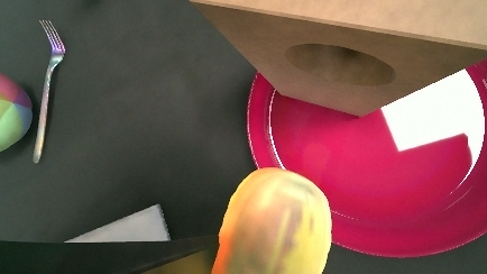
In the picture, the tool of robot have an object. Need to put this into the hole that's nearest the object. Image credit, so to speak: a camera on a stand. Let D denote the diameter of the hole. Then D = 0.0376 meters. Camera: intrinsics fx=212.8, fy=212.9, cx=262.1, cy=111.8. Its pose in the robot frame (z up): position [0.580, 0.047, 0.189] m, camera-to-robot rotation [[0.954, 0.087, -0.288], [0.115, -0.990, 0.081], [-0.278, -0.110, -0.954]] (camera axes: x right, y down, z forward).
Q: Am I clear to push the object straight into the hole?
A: Not yet. Move the object 3.4 mm right and 4.5 mm away from the camera. Then guide it straight in.
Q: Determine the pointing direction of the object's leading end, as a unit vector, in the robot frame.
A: [0.20, 0.98, 0.00]
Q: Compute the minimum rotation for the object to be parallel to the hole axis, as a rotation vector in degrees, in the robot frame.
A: [0, 0, 0]
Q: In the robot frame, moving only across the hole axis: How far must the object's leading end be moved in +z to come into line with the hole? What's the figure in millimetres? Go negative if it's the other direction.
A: -4.7
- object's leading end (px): [292, 172]
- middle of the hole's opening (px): [335, 68]
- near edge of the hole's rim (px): [343, 47]
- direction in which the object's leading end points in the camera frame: [0.30, -0.95, 0.02]
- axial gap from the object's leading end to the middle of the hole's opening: 38.5 mm
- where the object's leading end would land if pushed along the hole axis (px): [326, 61]
